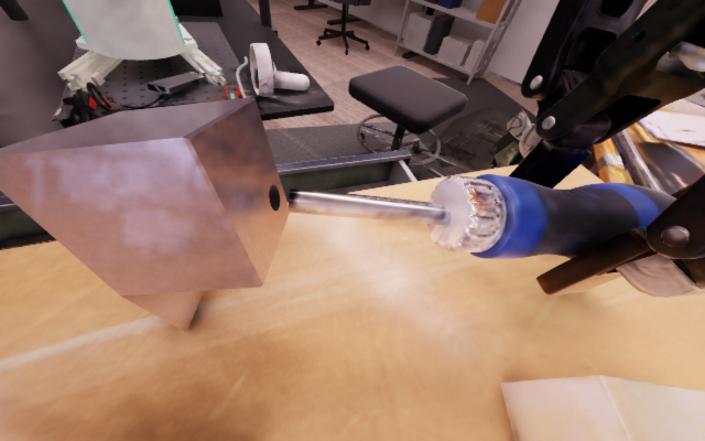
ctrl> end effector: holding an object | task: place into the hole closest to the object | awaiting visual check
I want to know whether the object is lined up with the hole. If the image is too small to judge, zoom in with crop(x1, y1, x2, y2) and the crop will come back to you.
crop(210, 150, 370, 310)
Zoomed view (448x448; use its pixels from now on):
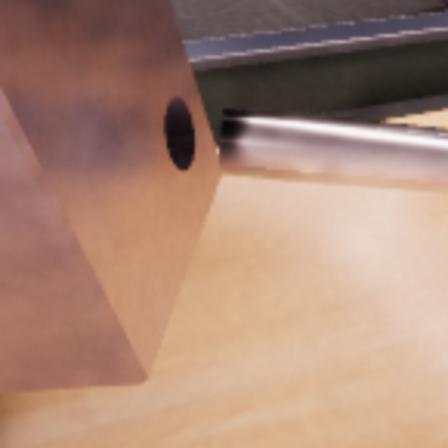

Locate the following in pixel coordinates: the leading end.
(220, 140)

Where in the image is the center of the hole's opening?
(180, 134)

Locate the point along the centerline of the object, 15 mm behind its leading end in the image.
(351, 152)

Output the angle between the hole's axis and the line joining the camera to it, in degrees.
69 degrees

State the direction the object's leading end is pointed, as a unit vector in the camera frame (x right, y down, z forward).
[-0.97, -0.07, -0.24]

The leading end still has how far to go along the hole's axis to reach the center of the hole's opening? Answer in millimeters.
5.6 mm

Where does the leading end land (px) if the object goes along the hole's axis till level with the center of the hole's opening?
(172, 144)

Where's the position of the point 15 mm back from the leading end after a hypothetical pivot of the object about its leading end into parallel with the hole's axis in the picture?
(352, 129)

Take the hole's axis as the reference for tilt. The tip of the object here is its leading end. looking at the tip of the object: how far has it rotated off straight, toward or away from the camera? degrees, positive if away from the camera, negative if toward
-16°

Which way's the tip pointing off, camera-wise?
Toward the camera.

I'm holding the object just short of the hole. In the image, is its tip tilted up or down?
Up

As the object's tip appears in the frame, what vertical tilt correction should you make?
Tip tilted down

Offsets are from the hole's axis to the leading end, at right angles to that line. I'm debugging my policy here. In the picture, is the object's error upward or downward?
Downward

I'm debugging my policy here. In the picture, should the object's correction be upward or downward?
Upward

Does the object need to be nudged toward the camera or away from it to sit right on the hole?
Away from it

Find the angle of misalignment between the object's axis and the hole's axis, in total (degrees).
19 degrees
